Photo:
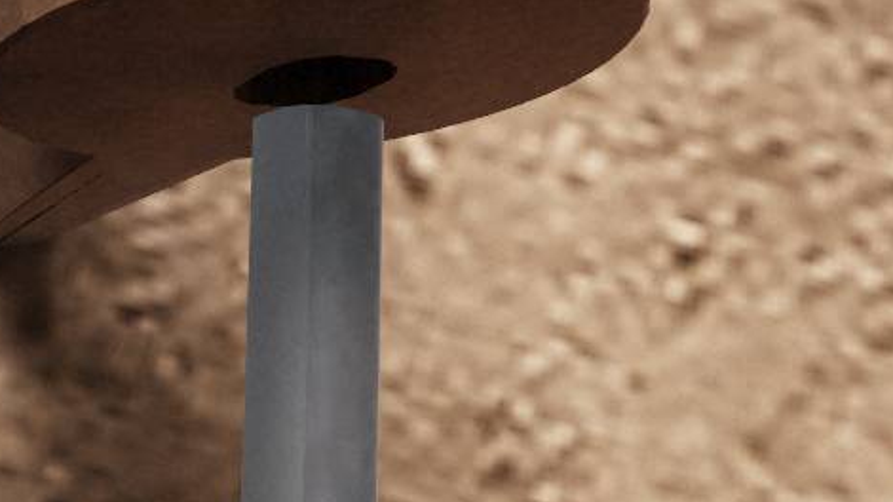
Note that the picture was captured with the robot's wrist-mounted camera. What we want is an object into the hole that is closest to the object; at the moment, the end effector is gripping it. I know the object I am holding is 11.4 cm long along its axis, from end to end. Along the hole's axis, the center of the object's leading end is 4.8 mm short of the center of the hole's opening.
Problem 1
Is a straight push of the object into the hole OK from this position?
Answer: Not yet. Tilt the object's back end 9 deg right, pivoting on its leading end. Move the object 3.4 mm away from the camera. Then slide it straight in.
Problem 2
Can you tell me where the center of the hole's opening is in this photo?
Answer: (315, 83)
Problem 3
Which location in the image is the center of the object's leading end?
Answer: (317, 122)
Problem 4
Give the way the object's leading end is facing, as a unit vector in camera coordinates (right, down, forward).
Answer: [0.02, -0.99, 0.11]
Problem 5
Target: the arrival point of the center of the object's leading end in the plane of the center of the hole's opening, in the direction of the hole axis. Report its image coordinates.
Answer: (311, 73)
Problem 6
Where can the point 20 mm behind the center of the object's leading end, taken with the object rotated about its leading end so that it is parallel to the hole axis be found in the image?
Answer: (345, 331)
